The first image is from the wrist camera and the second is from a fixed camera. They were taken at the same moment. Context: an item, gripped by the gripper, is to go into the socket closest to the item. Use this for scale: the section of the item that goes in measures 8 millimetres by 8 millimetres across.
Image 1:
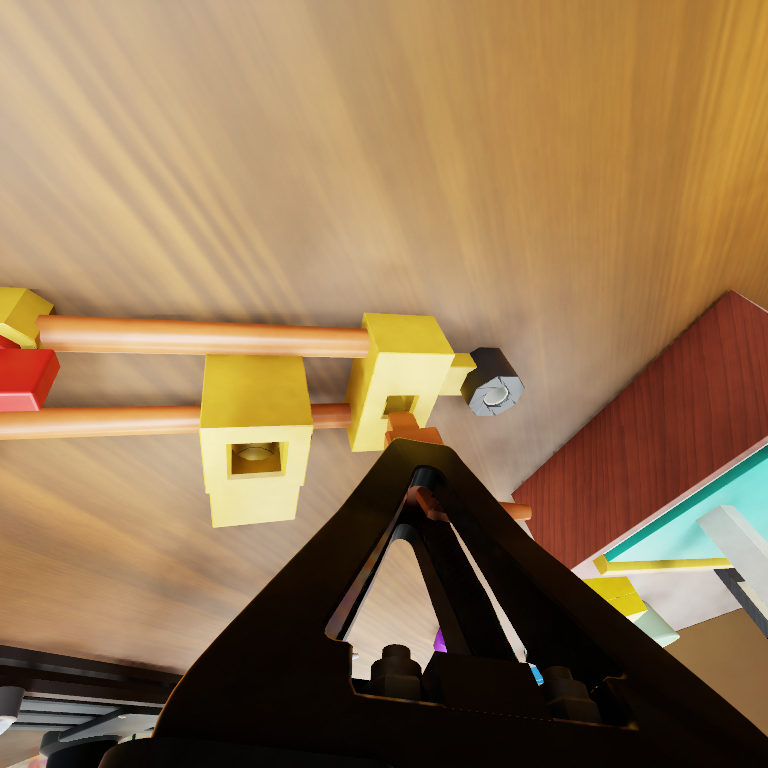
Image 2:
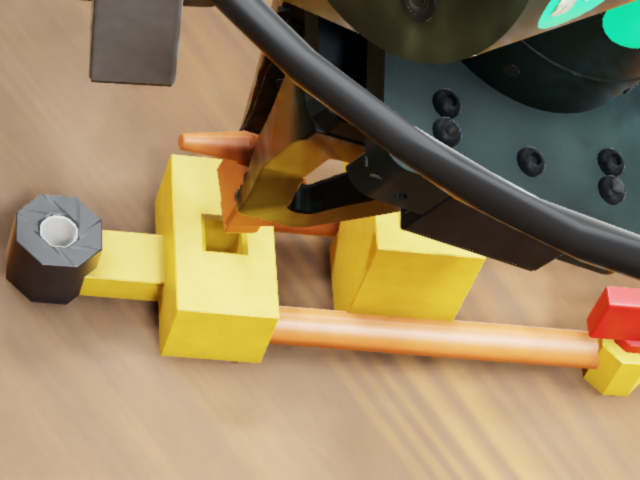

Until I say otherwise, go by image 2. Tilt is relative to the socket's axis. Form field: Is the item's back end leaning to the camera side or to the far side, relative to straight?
The back end leans 7° to the camera side.
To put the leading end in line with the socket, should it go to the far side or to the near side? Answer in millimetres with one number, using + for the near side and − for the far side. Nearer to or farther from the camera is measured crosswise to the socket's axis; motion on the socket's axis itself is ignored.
1.3
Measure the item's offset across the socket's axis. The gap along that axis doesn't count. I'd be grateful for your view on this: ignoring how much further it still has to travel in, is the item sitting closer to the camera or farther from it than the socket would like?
farther
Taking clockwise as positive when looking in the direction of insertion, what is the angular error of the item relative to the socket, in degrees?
-7°
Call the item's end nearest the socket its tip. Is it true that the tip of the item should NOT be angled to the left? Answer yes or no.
yes
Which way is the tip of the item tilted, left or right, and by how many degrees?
Left, 6 degrees
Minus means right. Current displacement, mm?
-1.3 mm
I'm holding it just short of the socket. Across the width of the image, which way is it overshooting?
To the right.
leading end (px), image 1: (397, 418)
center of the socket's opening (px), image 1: (399, 407)
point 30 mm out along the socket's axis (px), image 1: (428, 487)
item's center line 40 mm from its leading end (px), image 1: (437, 525)
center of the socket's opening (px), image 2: (224, 234)
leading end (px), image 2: (235, 222)
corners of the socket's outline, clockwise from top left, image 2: (203, 215), (243, 219), (245, 253), (205, 249)
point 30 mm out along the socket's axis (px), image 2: (253, 158)
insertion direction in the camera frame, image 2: [-0.24, 0.56, 0.79]
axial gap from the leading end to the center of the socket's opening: 4.1 mm
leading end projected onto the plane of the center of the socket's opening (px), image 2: (231, 232)
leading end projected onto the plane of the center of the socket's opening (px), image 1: (394, 409)
